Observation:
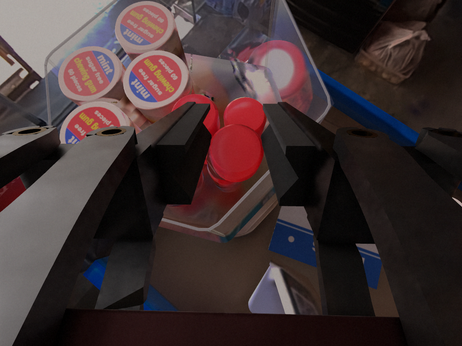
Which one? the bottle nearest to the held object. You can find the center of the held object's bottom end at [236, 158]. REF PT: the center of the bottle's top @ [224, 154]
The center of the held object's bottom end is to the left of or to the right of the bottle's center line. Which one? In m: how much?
0.0067 m right
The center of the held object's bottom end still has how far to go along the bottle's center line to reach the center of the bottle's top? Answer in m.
0.0086 m
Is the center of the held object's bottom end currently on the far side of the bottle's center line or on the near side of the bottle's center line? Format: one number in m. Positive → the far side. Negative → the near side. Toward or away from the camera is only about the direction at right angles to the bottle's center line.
-0.0050
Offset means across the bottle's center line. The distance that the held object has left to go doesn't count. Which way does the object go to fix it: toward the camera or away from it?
Away from the camera, 5.0 mm.
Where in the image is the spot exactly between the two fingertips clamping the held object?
[236, 122]
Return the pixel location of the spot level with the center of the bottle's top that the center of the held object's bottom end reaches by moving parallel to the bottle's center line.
[235, 161]
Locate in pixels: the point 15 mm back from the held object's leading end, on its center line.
[236, 150]
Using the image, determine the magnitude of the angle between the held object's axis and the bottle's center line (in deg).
0
